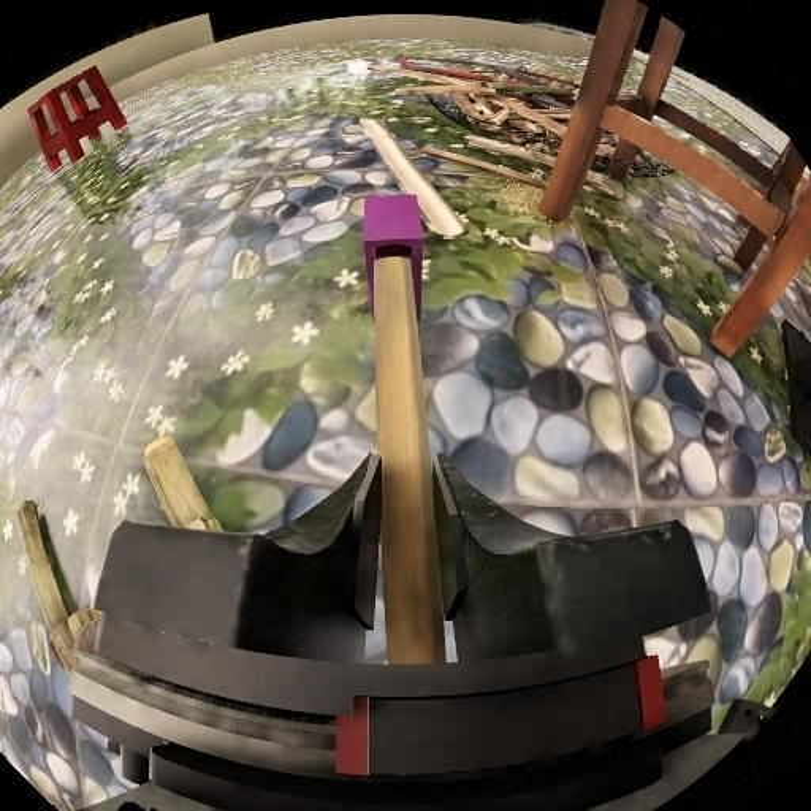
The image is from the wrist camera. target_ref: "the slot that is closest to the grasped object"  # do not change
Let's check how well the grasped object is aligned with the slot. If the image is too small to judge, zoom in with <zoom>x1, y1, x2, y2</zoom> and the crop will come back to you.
<zoom>300, 230, 460, 390</zoom>
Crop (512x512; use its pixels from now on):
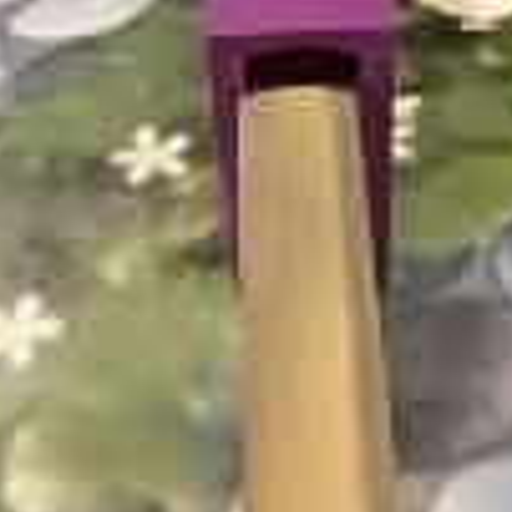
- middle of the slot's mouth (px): (300, 64)
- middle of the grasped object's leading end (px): (297, 101)
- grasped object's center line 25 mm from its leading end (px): (302, 192)
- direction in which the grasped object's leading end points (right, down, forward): [-0.06, -0.89, 0.46]
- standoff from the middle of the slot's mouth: 16 mm
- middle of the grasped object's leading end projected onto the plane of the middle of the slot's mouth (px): (294, 50)
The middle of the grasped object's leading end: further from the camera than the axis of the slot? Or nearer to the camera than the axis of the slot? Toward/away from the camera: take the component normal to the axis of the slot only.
nearer
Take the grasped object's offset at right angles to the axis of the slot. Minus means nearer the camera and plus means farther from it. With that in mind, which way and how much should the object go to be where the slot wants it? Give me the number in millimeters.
+4 mm
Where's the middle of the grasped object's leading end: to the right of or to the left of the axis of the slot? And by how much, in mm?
1 mm left
